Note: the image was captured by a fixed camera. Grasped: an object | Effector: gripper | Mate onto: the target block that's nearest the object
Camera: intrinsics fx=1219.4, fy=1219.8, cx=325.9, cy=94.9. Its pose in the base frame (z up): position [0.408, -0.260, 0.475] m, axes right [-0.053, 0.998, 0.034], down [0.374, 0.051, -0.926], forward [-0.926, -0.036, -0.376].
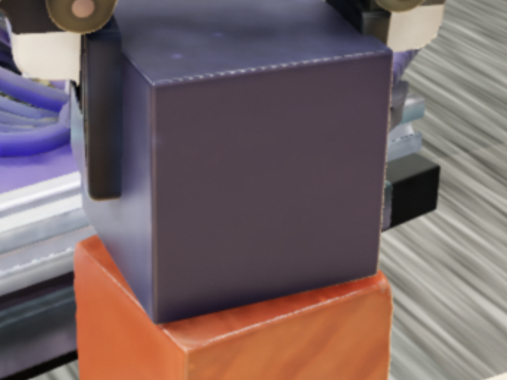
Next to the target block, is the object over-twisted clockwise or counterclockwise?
clockwise
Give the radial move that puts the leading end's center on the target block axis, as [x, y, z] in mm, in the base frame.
[4.8, 1.8, 0.0]
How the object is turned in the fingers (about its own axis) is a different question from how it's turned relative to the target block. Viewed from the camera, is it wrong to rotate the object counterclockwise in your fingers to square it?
Yes
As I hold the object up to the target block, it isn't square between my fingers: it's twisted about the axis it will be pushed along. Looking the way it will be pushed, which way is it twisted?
Counterclockwise
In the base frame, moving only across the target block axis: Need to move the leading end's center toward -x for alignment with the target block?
no
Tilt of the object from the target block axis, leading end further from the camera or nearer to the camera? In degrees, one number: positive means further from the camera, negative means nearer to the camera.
+1
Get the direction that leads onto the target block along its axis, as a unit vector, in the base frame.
[0.00, 0.00, -1.00]
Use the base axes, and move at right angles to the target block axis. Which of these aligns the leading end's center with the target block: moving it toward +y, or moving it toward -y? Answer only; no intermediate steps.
+y
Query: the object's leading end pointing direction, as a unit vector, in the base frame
[-0.02, -0.01, -1.00]
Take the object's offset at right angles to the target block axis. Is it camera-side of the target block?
No.
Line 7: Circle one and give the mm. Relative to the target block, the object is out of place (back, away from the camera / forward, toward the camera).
Back, away from the camera, 5.0 mm
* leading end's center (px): (224,243)
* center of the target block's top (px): (230,258)
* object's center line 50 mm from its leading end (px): (228,24)
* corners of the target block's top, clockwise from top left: (72,238), (262,185), (395,278), (188,351)
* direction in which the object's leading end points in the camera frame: [-0.05, 0.92, 0.39]
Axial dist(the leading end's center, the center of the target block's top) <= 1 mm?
yes
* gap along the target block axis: 0.9 mm
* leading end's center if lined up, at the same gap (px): (230,254)
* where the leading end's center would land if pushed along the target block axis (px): (224,246)
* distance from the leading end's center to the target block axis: 5.1 mm
